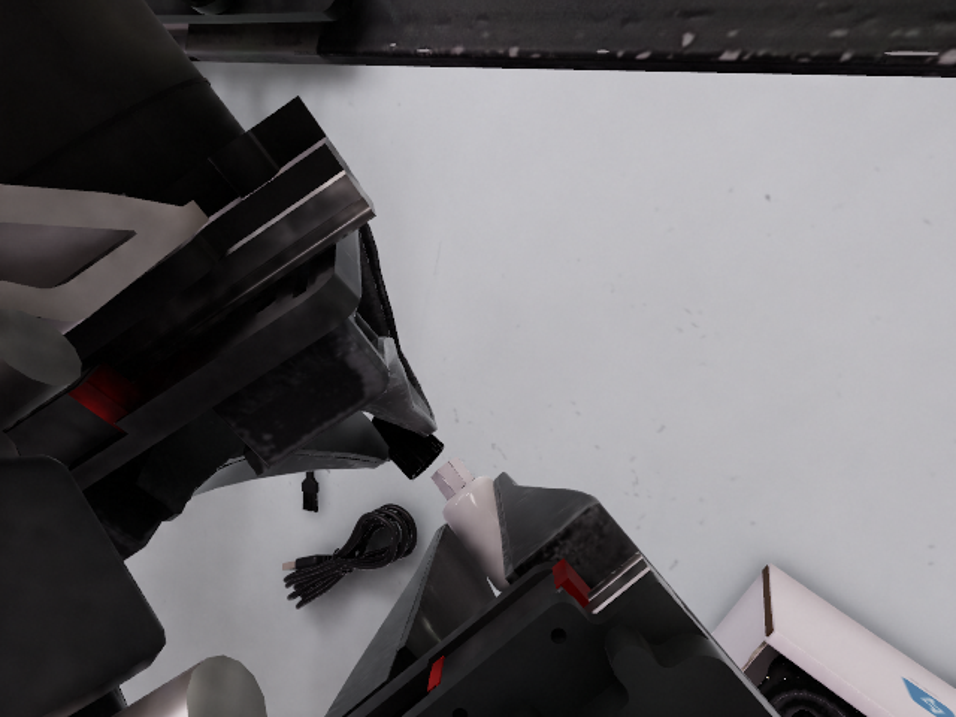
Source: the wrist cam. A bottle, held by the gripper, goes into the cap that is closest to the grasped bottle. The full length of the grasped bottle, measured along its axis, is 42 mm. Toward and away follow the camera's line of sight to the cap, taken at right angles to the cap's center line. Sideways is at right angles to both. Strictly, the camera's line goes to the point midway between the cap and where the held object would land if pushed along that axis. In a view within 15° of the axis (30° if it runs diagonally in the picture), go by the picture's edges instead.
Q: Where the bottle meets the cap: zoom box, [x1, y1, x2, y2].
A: [380, 420, 530, 570]
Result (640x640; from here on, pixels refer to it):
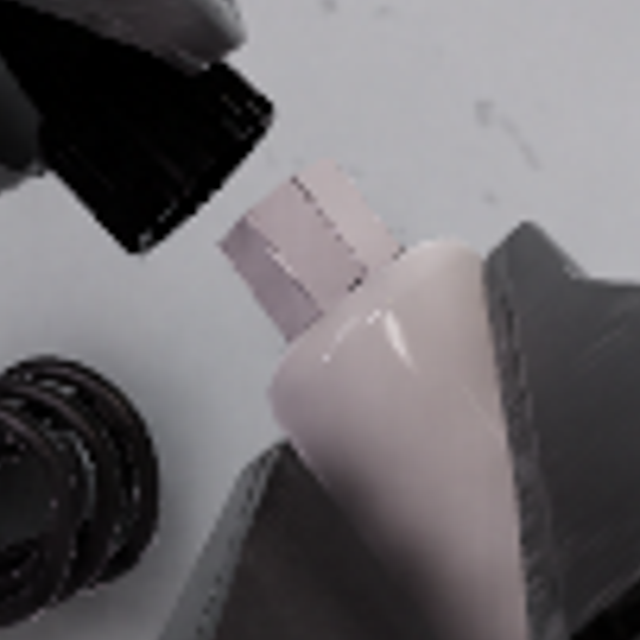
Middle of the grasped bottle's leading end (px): (277, 204)
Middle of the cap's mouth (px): (207, 184)
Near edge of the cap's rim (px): (199, 177)
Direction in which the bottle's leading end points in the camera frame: [-0.62, -0.72, 0.30]
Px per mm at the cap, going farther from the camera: 1.6
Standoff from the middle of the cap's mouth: 5.1 mm
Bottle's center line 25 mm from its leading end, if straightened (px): (510, 435)
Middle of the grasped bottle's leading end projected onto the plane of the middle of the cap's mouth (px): (231, 159)
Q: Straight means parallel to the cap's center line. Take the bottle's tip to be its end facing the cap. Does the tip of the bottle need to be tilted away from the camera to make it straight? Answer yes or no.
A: no
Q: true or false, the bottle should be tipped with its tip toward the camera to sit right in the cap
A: true
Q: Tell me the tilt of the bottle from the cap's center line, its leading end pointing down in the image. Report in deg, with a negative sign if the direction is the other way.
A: -8
